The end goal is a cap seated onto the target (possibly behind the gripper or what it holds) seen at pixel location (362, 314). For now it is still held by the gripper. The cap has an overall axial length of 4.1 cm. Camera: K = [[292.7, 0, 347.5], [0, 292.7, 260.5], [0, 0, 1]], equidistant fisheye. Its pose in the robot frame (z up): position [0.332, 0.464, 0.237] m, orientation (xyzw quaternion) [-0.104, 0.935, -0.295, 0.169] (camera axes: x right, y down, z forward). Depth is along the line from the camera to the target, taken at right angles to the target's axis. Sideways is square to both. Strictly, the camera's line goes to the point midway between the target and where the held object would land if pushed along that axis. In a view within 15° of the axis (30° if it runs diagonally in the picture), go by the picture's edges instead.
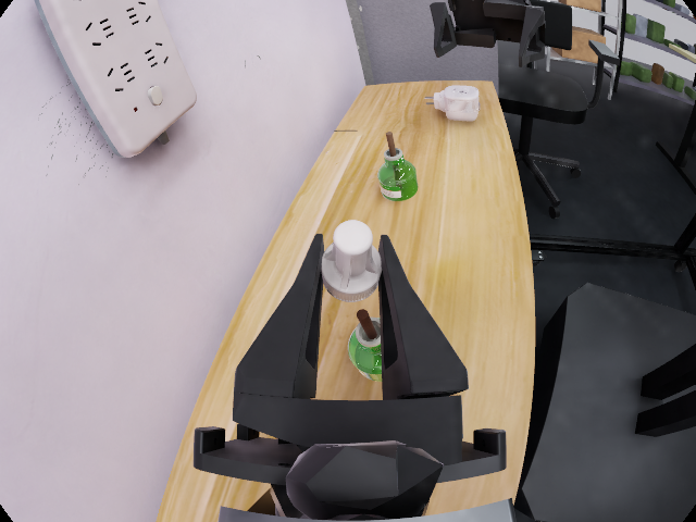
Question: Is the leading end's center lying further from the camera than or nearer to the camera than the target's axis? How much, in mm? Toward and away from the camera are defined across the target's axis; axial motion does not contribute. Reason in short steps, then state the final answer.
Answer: Leading end at (350, 274), target at (362, 314)
Gap along the axis ≈ 36.2 mm
Pushed straight on, it lands at (365, 307)
Its miss has a component of 4.8 px further from the camera
Scale that way ≈ 1.43 px/mm
Offset = 4.8 / 1.43 = 3.4 mm
Answer: Further, 3.4 mm
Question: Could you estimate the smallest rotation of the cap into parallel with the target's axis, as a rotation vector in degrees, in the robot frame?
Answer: [9, 19, 0]
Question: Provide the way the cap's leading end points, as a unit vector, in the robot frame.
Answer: [0.32, -0.15, -0.94]
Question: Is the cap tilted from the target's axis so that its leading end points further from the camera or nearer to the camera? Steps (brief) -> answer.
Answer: Leading end at (350, 274)
30 mm back along its center line: (352, 248)
If it were straight, that would be at (333, 235)
The difference has a component of 16.2 px nearer to the camera
At about 1.73 px/mm, that's 16.2 / 1.73 = 9.4 mm
Its rear end leans asin(9.4 / 30) = 18° that way, so its leading end points further from the camera
Answer: Further
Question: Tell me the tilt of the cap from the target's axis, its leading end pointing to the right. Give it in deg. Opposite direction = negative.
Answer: -9
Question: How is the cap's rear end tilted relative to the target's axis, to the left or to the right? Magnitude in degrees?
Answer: Right, 9°
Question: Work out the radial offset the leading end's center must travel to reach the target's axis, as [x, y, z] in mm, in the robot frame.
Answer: [0.8, 4.9, 0.0]
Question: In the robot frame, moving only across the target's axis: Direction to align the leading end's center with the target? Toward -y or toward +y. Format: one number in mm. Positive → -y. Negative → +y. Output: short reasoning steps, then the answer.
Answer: Move to the right ≈ -3.7 mm, along [-0.79, -0.62, 0.00]
Move further from the camera ≈ -3.3 mm, along [0.62, -0.79, 0.00]
y: -3.7 × -0.62 + -3.3 × -0.79 = 4.9 mm
Answer: -4.9
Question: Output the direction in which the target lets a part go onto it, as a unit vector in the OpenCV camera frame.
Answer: [0.25, 0.59, 0.77]
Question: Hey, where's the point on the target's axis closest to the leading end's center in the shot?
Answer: (346, 282)
